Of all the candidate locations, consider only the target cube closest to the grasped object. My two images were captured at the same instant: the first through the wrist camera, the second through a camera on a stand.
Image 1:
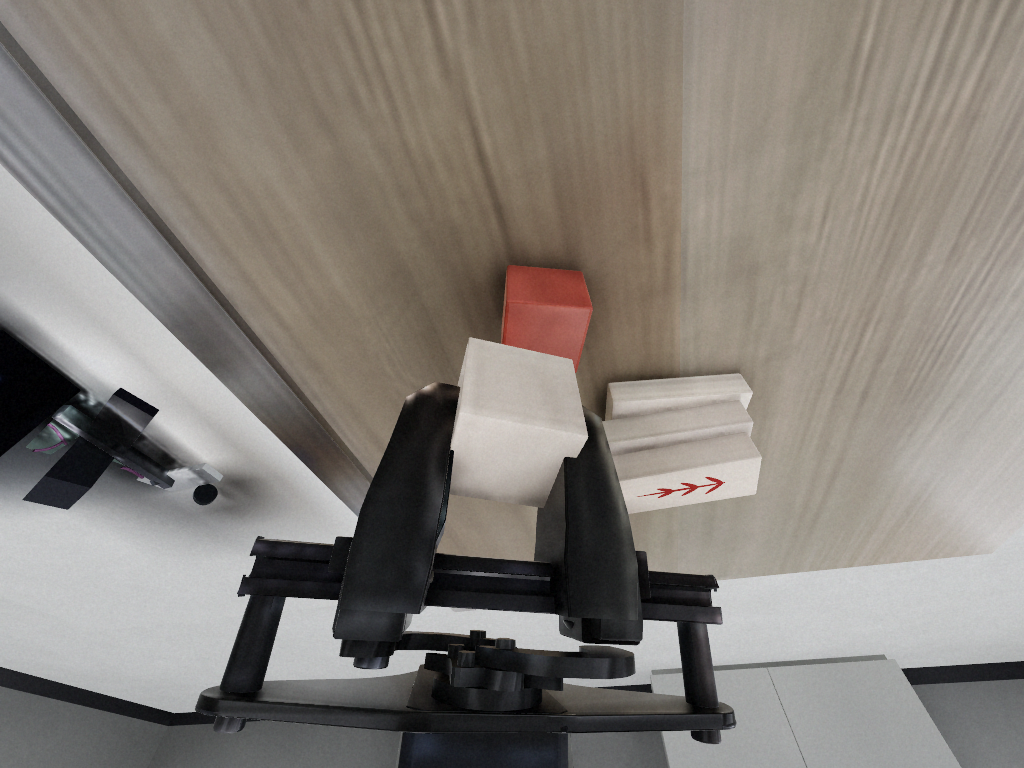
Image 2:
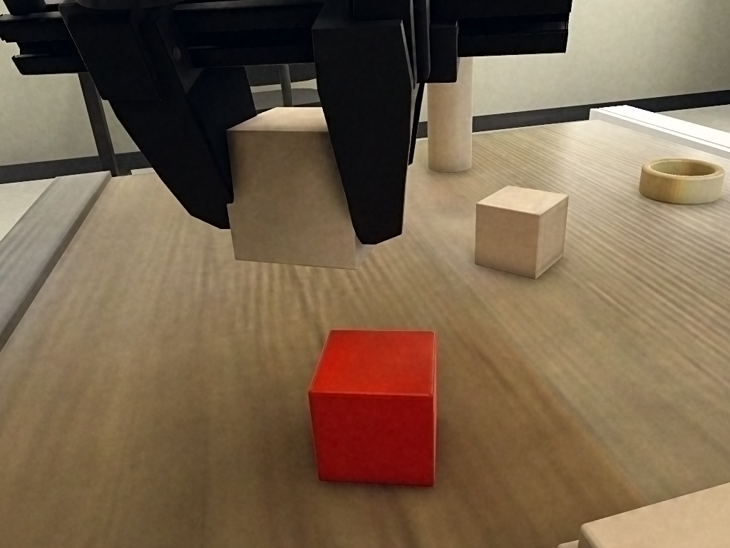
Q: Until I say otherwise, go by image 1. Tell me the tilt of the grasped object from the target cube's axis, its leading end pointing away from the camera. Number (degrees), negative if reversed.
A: 1.0
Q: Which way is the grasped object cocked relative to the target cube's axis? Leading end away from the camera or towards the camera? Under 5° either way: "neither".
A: neither
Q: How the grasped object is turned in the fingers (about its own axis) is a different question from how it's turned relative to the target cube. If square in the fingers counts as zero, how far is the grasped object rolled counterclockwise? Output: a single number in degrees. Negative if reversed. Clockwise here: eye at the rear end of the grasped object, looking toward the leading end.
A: -5.6
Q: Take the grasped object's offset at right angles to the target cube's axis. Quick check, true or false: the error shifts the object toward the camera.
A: True
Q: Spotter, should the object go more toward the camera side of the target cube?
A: No
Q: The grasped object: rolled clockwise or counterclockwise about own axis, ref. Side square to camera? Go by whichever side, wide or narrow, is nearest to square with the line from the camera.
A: Clockwise
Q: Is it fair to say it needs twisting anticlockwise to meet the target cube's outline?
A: Yes
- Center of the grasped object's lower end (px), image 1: (508, 387)
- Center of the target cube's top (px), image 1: (544, 340)
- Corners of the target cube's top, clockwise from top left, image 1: (505, 300), (594, 307), (577, 374), (499, 369)
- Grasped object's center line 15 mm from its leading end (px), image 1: (508, 425)
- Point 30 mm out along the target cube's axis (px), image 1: (549, 399)
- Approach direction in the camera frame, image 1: [0.00, -0.66, 0.75]
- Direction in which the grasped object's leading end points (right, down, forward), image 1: [-0.01, -0.64, 0.77]
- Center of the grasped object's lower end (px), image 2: (318, 241)
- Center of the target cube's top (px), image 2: (375, 358)
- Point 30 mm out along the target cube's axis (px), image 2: (369, 247)
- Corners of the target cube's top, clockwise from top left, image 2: (328, 327), (436, 329), (433, 396), (305, 392)
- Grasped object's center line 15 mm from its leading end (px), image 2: (312, 179)
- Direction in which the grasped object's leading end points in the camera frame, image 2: [0.05, 0.91, 0.41]
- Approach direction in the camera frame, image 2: [0.06, 0.90, 0.43]
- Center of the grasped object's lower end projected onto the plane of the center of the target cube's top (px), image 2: (329, 349)
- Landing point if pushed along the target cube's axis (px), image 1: (509, 329)
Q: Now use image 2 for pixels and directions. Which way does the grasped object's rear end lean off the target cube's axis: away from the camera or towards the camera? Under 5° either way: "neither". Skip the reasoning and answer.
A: neither
